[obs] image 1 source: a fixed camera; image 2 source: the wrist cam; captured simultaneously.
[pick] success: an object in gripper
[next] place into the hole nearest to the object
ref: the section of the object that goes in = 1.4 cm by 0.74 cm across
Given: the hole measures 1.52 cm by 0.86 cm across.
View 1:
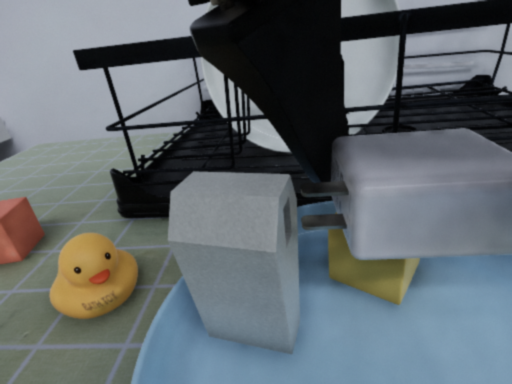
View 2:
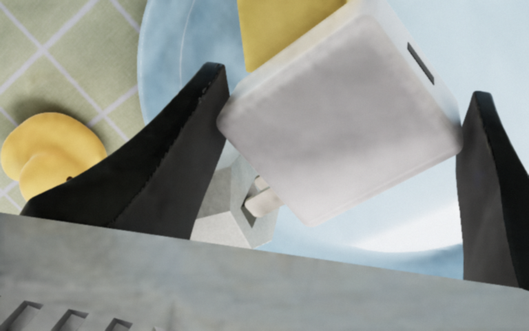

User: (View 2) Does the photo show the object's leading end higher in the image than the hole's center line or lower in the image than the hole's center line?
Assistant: higher
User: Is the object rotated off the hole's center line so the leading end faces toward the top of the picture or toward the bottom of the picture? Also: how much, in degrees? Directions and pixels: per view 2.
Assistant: down, 13 degrees
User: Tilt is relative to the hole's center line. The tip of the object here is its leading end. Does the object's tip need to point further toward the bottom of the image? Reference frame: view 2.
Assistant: No
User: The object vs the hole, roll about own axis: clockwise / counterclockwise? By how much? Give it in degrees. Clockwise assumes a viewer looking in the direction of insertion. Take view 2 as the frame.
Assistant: 0 degrees
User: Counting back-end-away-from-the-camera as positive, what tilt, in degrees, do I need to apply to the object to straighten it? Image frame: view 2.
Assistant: 6 degrees
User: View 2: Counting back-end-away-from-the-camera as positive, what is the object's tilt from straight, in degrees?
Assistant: -6 degrees
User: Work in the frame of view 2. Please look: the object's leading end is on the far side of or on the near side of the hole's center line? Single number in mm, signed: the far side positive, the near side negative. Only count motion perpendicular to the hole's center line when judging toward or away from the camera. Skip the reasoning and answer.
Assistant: -5
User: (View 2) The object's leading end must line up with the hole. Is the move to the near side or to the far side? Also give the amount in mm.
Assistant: far side, 5 mm
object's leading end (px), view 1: (301, 207)
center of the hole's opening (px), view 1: (287, 222)
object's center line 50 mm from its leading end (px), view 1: (459, 199)
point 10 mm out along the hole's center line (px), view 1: (318, 224)
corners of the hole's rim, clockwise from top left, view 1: (289, 195), (291, 233), (286, 248), (283, 209)
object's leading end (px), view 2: (254, 198)
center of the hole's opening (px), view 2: (252, 204)
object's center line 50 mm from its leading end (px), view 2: (386, 122)
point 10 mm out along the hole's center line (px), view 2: (278, 198)
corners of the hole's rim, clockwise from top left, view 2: (252, 181), (263, 201), (252, 228), (240, 208)
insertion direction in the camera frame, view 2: [-0.87, 0.24, 0.42]
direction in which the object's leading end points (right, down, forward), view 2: [-0.74, 0.45, 0.50]
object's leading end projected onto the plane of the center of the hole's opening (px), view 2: (243, 201)
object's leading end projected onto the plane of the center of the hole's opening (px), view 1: (289, 206)
